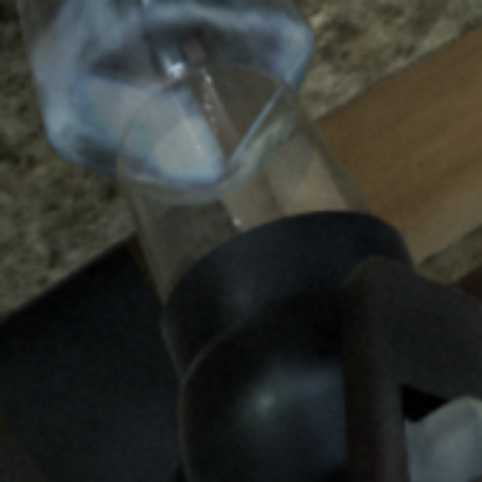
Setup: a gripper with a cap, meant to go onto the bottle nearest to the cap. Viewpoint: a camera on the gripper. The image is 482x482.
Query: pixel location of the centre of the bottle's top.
(279, 280)

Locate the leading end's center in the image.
(288, 299)

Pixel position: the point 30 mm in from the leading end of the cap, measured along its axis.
(346, 443)

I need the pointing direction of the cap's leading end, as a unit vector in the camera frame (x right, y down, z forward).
[-0.34, -0.73, 0.59]

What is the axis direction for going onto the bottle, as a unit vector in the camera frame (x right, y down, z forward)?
[-0.43, -0.70, 0.57]

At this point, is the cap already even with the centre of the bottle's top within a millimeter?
no

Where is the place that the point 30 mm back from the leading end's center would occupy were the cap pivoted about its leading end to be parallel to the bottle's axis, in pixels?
(361, 437)

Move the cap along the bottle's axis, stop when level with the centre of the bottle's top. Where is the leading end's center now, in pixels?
(276, 274)

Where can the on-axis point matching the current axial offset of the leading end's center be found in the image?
(292, 304)

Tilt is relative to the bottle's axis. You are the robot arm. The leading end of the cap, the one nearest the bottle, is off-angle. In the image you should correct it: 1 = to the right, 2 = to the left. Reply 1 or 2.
2

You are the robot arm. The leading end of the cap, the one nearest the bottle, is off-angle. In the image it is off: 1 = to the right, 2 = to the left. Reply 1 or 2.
1
